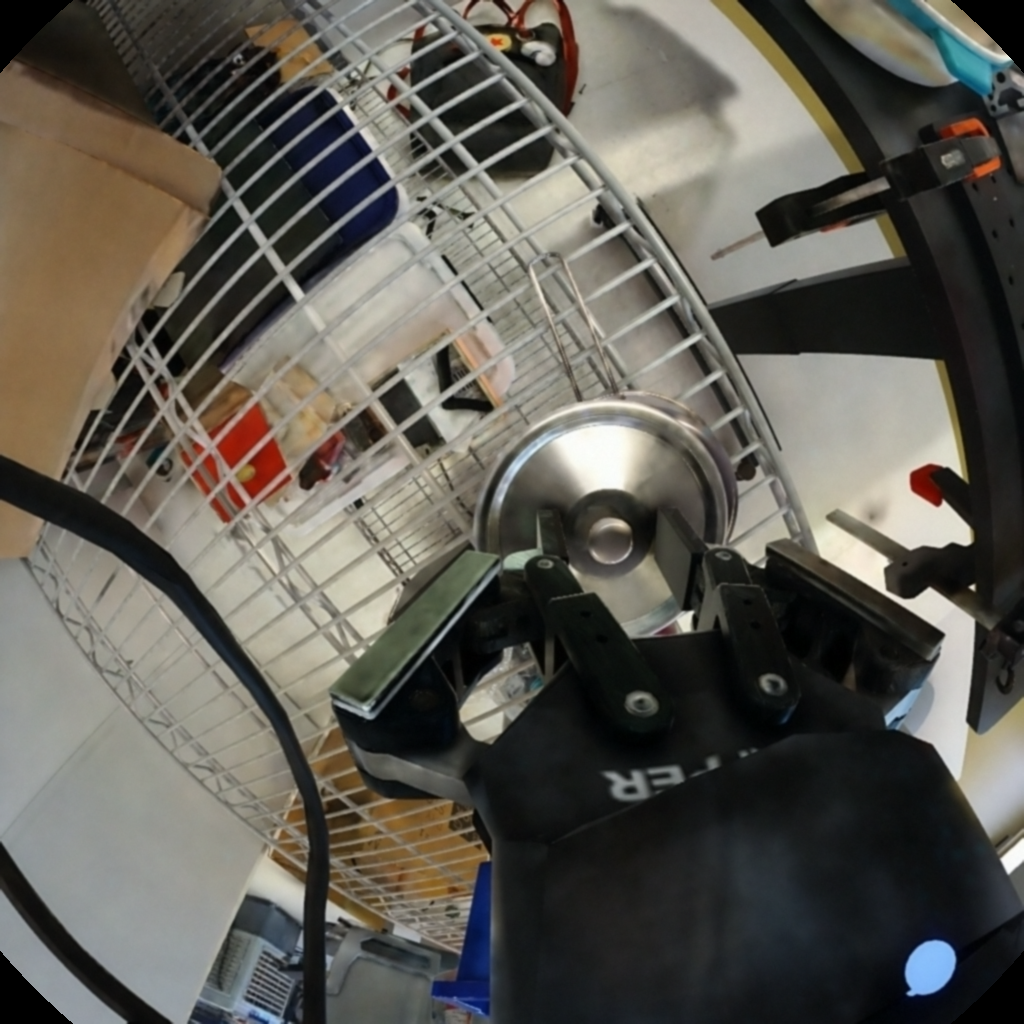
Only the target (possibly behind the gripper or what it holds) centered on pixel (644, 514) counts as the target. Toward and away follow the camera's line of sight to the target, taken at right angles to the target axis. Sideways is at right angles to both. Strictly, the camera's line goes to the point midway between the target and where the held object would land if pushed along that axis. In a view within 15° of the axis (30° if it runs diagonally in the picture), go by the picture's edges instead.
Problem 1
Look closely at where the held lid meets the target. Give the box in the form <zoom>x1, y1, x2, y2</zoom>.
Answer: <zoom>380, 260, 810, 690</zoom>
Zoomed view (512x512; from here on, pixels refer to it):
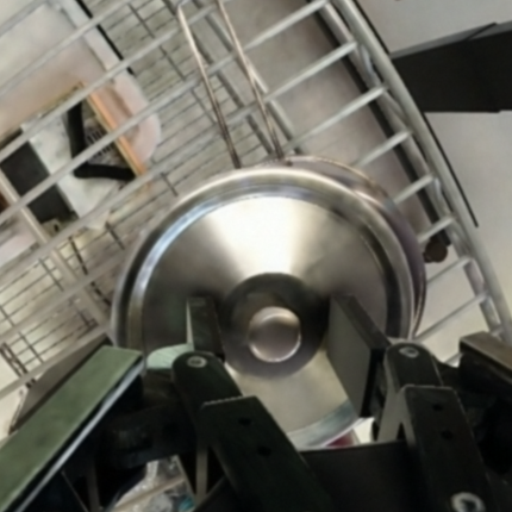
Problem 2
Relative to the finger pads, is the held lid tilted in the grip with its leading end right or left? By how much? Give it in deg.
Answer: 0°
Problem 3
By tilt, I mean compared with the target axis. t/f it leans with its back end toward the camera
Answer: true
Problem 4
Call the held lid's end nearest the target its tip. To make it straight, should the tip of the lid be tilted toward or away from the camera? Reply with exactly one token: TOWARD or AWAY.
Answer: TOWARD
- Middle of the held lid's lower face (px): x=268, y=323
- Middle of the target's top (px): x=314, y=303
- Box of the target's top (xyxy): [192, 180, 425, 410]
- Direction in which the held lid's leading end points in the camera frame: [0.01, -0.27, 0.96]
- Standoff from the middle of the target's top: 13 mm
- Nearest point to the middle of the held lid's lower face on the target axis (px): x=323, y=316
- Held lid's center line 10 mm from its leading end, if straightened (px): x=273, y=335
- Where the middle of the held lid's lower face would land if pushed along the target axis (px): x=262, y=309
